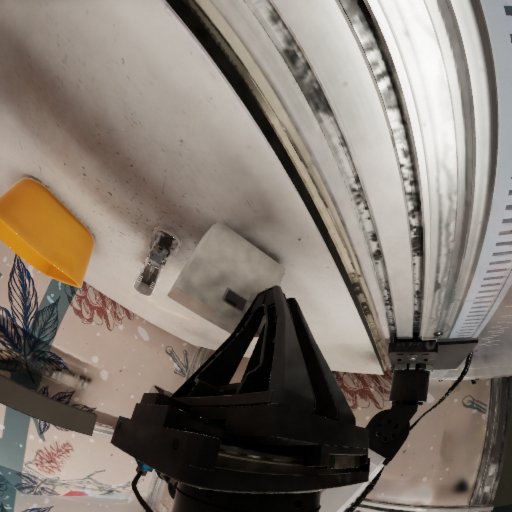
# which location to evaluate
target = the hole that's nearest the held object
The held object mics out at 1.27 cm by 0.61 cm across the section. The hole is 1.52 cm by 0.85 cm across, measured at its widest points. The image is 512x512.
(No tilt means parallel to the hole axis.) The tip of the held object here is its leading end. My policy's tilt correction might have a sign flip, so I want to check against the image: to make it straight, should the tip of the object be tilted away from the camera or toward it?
The tip should be tilted away from the camera.
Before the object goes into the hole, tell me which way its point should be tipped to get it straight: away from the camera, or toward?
Away
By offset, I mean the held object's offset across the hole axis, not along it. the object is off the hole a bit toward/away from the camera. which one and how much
away, 7 mm
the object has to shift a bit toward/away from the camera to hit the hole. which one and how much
toward, 7 mm
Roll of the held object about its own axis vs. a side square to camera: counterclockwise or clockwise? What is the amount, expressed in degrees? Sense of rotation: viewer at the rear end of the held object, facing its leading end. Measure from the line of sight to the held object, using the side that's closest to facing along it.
clockwise, 29°
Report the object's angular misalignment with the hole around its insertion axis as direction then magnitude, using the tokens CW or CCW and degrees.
CCW 6
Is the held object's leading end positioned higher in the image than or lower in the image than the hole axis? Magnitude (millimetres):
lower, 5 mm
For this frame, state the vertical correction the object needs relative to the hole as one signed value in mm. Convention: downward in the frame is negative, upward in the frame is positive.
+5 mm
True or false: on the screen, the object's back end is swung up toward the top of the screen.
False
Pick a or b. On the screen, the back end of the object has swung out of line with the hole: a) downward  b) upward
a
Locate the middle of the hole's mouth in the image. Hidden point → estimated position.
(235, 300)
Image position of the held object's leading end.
(256, 301)
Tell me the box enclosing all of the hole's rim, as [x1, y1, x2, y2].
[223, 289, 247, 311]
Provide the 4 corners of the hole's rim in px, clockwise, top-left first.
(229, 289), (247, 300), (242, 311), (223, 300)
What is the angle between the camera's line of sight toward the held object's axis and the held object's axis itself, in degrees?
40°
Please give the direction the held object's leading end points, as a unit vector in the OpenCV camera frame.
[-0.64, 0.20, 0.74]
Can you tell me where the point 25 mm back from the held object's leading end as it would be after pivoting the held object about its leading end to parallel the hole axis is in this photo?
(279, 294)
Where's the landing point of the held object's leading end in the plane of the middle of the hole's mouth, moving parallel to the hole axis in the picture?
(246, 305)
